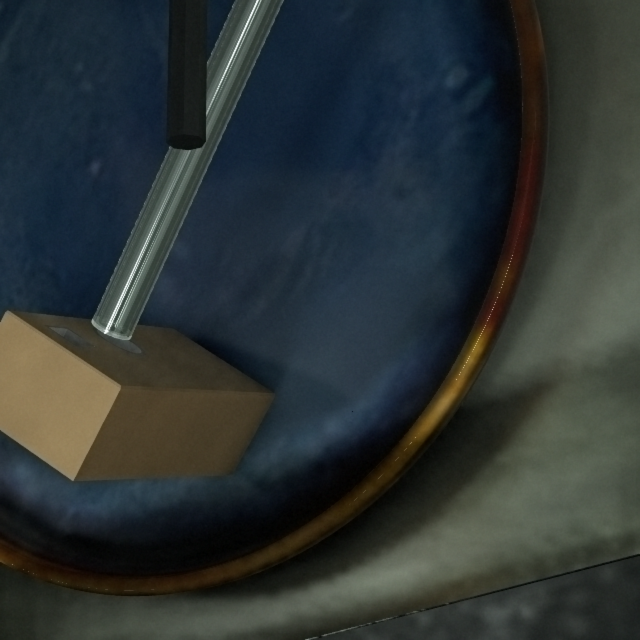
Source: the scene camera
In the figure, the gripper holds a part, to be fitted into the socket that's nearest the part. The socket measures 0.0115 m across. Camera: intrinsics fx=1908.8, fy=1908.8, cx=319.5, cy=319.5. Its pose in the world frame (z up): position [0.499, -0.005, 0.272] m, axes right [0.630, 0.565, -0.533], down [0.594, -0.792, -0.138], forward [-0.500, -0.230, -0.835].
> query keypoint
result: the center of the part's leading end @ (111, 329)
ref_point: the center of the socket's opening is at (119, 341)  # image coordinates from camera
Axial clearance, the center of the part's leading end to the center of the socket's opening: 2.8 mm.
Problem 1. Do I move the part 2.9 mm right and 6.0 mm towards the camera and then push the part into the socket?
Not yet. That move goes the wrong way. Tilt the part's rear end 3° right and 4° away from the camera, pivoting on its leading end. Move the part 2.9 mm right and 6.0 mm away from the camera. Then slide it straight in.
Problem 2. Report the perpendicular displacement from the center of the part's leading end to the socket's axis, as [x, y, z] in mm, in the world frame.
[-1.4, -0.2, -6.5]
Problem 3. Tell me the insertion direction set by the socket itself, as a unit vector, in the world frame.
[0.15, -0.99, 0.00]
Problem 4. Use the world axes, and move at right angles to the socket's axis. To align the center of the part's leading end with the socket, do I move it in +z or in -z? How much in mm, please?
-z, 6.5 mm
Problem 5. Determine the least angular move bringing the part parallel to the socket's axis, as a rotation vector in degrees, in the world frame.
[-5, -1, 0]
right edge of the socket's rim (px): (141, 352)
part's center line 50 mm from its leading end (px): (199, 134)
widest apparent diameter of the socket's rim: 49 px
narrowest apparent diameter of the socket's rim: 10 px
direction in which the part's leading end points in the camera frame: [-0.42, 0.88, 0.23]
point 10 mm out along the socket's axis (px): (138, 303)
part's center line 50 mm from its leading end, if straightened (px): (209, 137)
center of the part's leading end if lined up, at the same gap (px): (124, 330)
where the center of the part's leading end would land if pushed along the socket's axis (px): (105, 340)
